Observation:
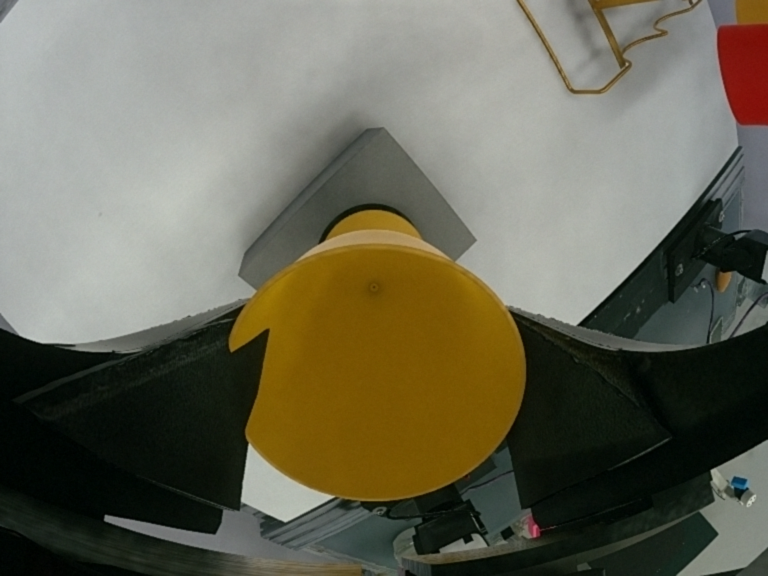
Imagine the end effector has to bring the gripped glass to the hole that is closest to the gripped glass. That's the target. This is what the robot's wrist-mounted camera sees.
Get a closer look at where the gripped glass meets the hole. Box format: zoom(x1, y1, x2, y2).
zoom(240, 110, 660, 530)
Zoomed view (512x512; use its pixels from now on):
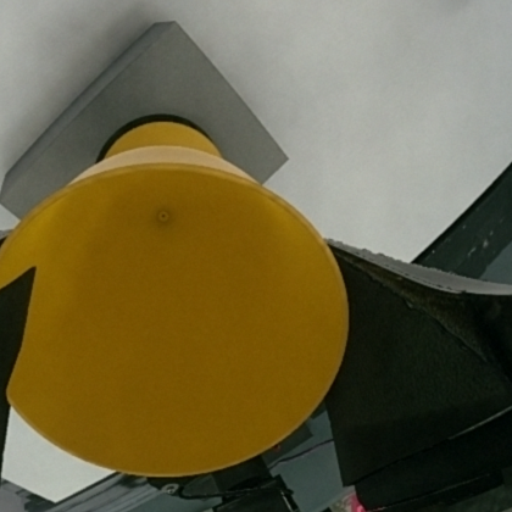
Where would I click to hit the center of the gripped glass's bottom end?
[163, 187]
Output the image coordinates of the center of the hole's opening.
[158, 178]
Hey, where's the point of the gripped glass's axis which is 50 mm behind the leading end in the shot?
[163, 210]
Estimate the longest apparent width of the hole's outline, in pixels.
131 px
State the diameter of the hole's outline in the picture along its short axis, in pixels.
120 px
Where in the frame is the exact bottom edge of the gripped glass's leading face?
[164, 249]
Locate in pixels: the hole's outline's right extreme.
[220, 173]
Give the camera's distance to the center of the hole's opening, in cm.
26.3 cm
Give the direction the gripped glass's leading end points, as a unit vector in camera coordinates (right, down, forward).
[-0.03, -0.28, 0.96]
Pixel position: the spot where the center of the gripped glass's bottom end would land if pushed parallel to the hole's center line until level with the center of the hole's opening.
[157, 178]
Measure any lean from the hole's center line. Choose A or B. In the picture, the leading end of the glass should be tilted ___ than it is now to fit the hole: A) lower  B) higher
B
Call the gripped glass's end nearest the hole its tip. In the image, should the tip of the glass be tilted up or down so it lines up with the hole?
up
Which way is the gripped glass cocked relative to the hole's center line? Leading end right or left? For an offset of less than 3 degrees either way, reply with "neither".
Right
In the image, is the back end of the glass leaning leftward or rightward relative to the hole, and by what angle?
Leftward, 14°
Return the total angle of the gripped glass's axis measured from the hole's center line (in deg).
16 degrees
